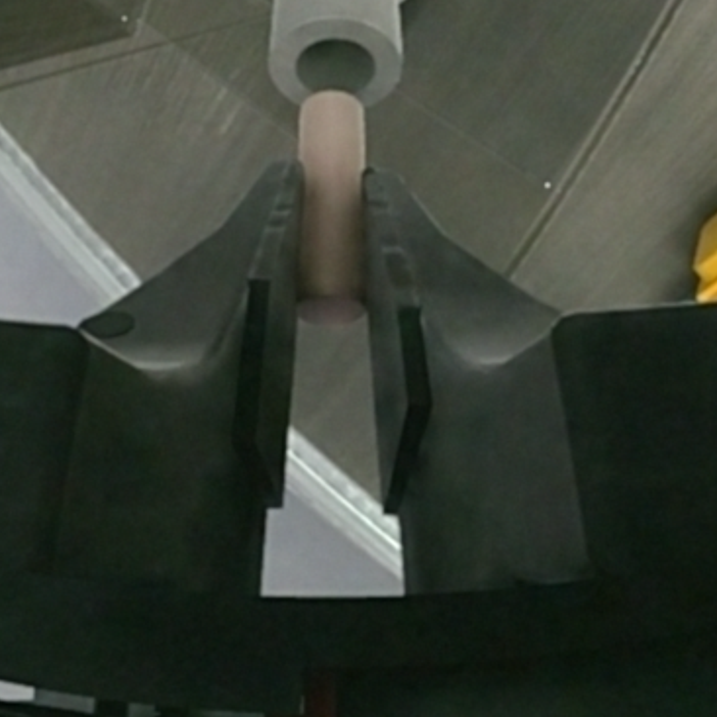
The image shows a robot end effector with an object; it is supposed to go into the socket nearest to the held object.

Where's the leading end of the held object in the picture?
(331, 111)
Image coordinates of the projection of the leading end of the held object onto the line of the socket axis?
(335, 113)
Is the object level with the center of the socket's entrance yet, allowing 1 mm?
no
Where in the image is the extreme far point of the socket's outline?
(335, 96)
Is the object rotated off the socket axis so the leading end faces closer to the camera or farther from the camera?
closer
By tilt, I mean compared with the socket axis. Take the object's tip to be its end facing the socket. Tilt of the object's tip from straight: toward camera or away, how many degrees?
Toward, 2°
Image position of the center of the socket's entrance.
(335, 68)
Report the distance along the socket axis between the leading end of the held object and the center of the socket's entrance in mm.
12.9 mm
